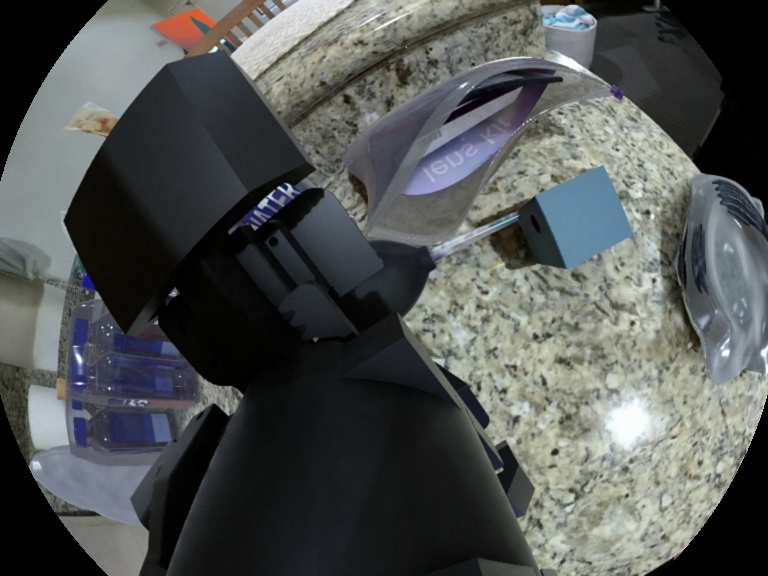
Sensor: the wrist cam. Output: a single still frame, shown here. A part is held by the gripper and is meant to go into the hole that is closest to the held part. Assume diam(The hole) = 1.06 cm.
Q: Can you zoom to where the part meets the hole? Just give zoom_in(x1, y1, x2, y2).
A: zoom_in(450, 170, 550, 270)
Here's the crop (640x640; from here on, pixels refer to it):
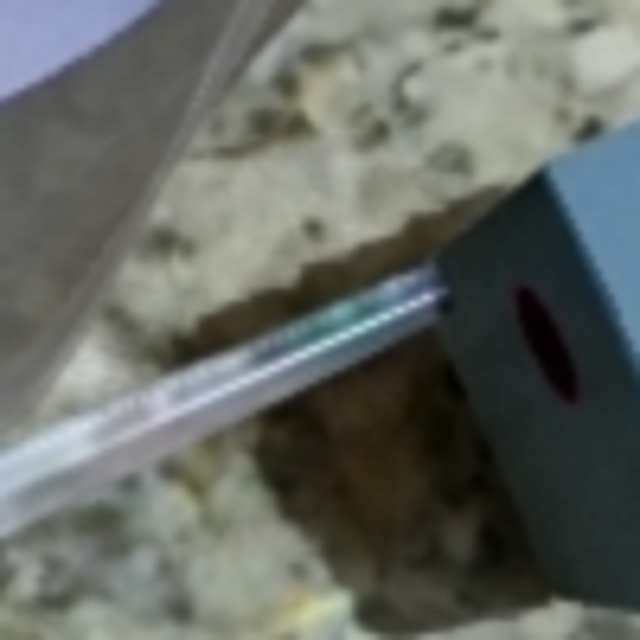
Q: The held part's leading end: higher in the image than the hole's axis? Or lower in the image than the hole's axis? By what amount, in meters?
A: Higher, 0.0080 m
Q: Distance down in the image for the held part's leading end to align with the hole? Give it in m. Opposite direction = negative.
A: 0.0080
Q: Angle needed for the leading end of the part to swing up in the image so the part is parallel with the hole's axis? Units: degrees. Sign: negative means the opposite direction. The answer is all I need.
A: 0
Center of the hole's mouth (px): (546, 344)
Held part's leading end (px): (450, 284)
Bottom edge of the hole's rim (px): (572, 403)
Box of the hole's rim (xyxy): [516, 285, 577, 403]
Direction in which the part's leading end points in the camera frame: [0.86, -0.41, -0.30]
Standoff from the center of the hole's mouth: 0.0048 m
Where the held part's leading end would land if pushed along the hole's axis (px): (497, 262)
